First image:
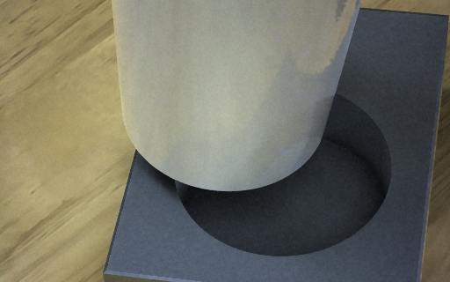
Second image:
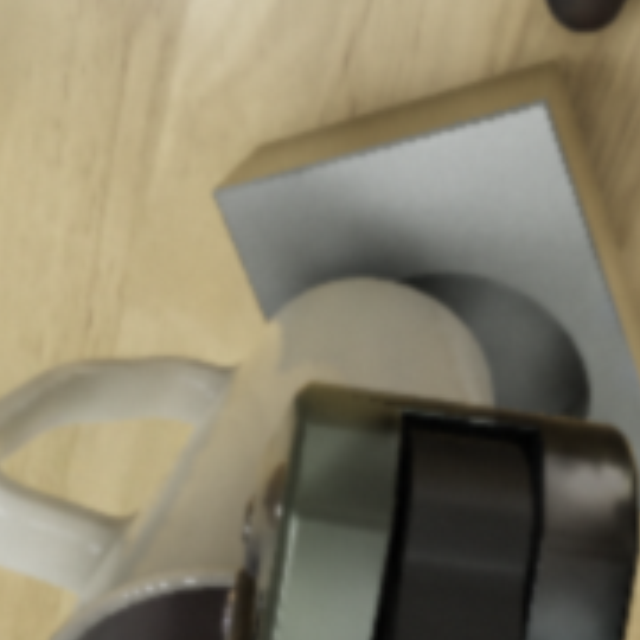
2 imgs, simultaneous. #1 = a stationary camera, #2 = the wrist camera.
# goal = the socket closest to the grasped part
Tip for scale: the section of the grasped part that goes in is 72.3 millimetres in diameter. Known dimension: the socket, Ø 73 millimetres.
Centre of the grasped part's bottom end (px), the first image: (223, 112)
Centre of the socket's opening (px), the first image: (282, 165)
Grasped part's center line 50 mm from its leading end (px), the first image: (233, 9)
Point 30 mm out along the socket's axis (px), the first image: (280, 108)
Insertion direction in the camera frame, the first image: [0.05, 0.62, 0.78]
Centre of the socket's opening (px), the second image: (460, 387)
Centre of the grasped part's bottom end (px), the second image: (370, 387)
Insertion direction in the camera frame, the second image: [0.25, -0.29, 0.92]
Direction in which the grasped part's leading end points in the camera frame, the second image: [0.15, -0.24, 0.96]
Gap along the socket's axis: 10.9 mm
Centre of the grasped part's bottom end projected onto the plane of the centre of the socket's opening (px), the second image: (379, 367)
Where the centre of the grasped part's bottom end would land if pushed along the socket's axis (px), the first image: (225, 133)

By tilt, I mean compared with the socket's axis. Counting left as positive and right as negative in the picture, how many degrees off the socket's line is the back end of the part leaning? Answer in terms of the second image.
-5°

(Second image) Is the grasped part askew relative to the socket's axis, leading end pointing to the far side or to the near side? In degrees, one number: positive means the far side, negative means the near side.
5

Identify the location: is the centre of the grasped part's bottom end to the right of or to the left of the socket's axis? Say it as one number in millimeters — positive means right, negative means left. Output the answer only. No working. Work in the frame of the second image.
-23.9

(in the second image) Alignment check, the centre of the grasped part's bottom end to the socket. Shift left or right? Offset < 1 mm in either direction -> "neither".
Right

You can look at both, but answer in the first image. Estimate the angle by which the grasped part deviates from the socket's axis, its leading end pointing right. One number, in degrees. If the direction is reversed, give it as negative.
-7

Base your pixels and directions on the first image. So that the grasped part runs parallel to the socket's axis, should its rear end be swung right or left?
Left
